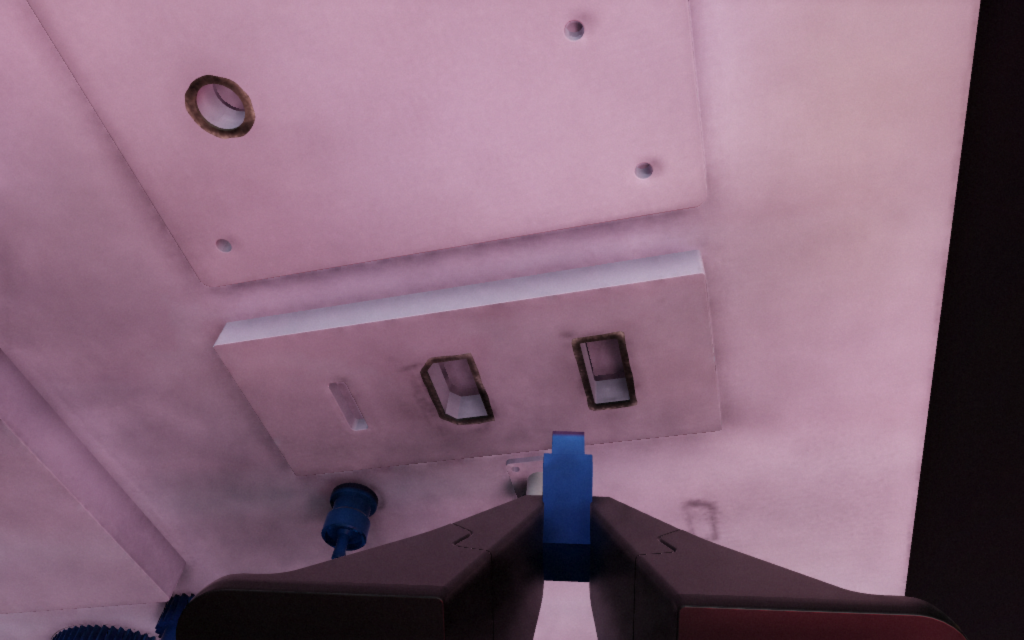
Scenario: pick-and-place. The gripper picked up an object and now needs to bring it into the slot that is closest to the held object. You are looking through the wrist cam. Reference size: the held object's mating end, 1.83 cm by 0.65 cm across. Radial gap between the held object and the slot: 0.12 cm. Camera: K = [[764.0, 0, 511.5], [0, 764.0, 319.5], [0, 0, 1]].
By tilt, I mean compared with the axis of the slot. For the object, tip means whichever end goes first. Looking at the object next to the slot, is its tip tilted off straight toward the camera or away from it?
Its tip is tilted off away from the camera.
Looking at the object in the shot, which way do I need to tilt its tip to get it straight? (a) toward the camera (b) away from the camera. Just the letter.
a
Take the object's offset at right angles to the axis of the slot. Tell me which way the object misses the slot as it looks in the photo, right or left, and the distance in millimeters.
Left, 8.5 millimeters
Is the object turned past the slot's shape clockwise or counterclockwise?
clockwise
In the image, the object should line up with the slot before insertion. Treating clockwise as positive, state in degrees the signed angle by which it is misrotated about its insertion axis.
+11°
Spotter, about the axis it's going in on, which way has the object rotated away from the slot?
Clockwise
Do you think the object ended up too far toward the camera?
No
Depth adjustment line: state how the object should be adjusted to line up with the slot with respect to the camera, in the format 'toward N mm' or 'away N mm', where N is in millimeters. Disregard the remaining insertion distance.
toward 1.1 mm
